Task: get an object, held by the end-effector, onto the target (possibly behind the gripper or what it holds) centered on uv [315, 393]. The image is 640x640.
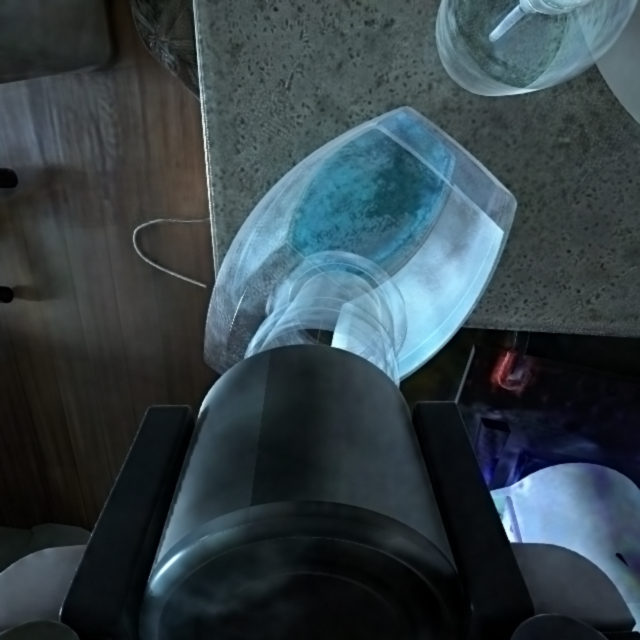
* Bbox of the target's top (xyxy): [241, 322, 393, 456]

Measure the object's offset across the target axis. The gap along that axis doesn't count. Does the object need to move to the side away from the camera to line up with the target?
No
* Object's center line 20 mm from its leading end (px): (304, 512)

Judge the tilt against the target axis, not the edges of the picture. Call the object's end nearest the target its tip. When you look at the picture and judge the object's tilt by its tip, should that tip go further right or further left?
The tip should go further right.

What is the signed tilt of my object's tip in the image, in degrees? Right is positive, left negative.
-8.8°
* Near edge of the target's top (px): (334, 324)

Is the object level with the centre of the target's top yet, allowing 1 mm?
No
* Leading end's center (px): (305, 437)
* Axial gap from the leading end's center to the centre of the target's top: 13 mm
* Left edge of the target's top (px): (240, 372)
